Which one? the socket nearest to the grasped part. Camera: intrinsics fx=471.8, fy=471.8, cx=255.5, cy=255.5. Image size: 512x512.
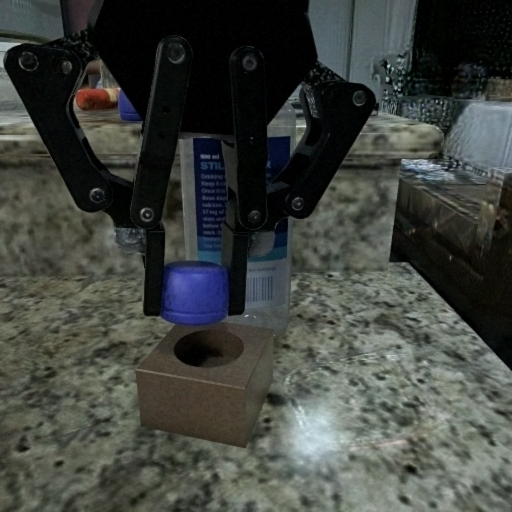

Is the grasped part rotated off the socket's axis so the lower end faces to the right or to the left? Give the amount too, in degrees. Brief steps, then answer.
Lower end at (193, 316)
20 mm back along its center line: (195, 271)
If it were straight, that would be at (191, 274)
The difference has a component of 4.1 px to the right
At about 2.36 px/mm, that's 4.1 / 2.36 = 1.7 mm
Its upper end leans asin(1.7 / 20) = 5° that way, so its lower end points to the left
Answer: 5 degrees left

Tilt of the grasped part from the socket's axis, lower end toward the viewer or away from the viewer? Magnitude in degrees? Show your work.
Lower end at (193, 316)
20 mm back along its center line: (195, 271)
If it were straight, that would be at (191, 274)
The difference has a component of 3.1 px away from the viewer
At about 0.92 px/mm, that's 3.1 / 0.92 = 3.4 mm
Its upper end leans asin(3.4 / 20) = 10° that way, so its lower end points toward the viewer
Answer: 10 degrees toward
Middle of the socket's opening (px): (209, 347)
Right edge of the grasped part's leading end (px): (227, 317)
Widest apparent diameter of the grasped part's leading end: 68 px
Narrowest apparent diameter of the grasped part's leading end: 22 px
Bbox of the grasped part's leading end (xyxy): [158, 306, 226, 327]
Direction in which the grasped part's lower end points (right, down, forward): [-0.07, 0.98, 0.19]
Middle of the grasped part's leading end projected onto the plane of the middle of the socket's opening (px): (194, 352)
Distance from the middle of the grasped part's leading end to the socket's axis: 7.4 mm
